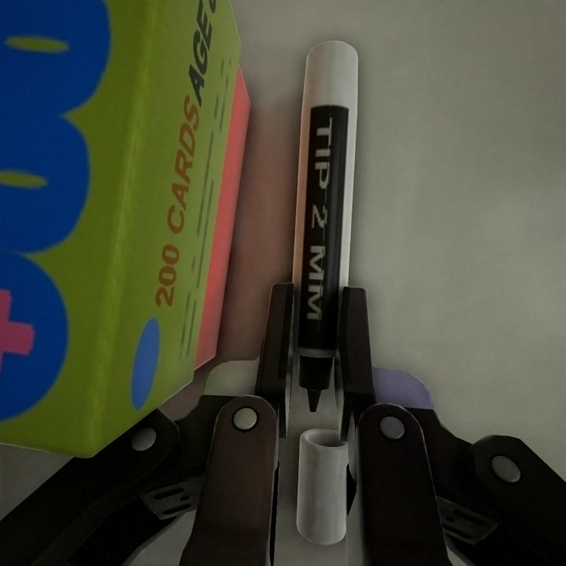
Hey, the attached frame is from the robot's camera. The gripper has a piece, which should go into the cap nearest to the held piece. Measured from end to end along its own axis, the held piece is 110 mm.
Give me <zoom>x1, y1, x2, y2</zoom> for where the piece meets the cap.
<zoom>200, 300, 420, 520</zoom>
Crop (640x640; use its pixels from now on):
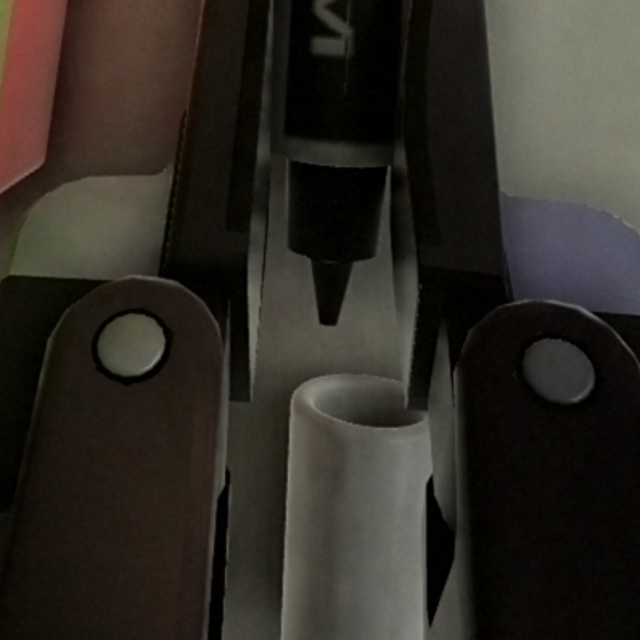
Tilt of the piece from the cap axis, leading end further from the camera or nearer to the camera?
Further
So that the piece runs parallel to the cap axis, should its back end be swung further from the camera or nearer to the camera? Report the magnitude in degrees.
2° further
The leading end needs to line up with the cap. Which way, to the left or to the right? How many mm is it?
4.8 mm right
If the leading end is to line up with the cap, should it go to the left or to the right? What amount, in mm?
4.8 mm right
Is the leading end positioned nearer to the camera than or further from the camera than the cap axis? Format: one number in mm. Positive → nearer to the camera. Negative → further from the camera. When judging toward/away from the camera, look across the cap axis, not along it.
1.7
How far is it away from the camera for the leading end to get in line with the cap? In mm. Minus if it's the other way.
1.7
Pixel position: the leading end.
(328, 322)
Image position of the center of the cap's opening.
(368, 400)
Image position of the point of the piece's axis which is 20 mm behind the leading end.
(338, 134)
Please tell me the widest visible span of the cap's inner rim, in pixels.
115
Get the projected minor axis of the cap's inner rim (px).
43
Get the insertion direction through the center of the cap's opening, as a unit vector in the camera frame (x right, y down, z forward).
[-0.07, 1.00, -0.04]
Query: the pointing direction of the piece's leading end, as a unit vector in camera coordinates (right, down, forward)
[-0.05, 1.00, 0.00]
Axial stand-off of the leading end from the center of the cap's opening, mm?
8.2 mm
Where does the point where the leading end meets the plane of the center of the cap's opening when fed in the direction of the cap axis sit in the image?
(322, 401)
